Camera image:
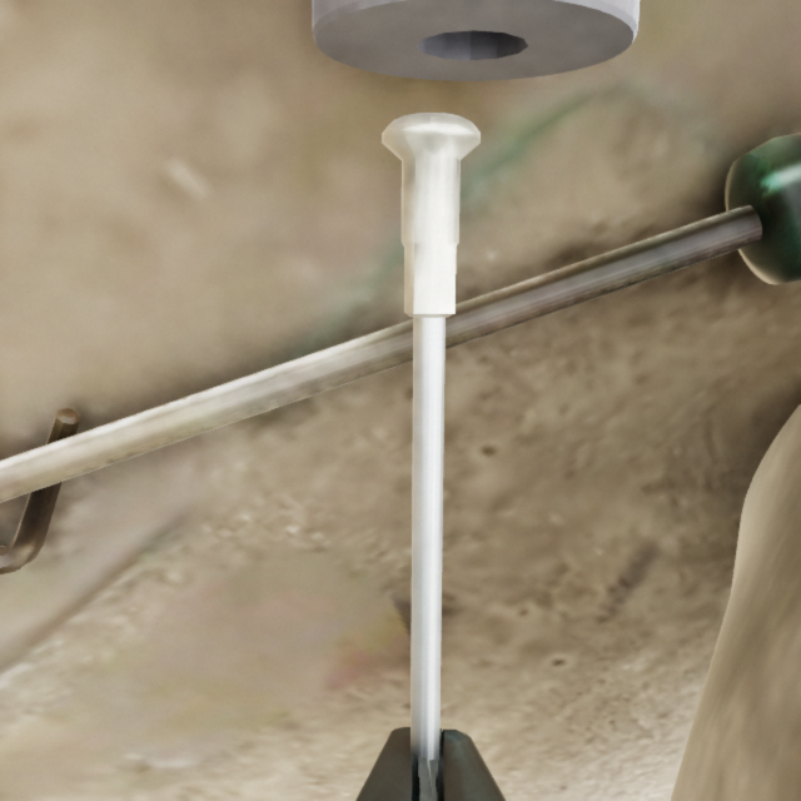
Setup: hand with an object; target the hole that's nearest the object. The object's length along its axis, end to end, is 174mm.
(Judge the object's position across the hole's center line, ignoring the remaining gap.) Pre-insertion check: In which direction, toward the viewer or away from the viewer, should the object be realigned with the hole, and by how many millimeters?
Away from the viewer, 3.3 mm
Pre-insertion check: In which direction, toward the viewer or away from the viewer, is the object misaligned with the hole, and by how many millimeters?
Toward the viewer, 3.3 mm
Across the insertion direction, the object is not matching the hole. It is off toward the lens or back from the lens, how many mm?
Toward the lens, 3.3 mm.
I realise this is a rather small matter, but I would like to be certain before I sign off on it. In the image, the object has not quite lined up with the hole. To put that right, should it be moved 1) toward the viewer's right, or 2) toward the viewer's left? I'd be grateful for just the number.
1
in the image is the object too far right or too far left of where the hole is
too far left
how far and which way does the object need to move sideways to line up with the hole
3.7 mm right
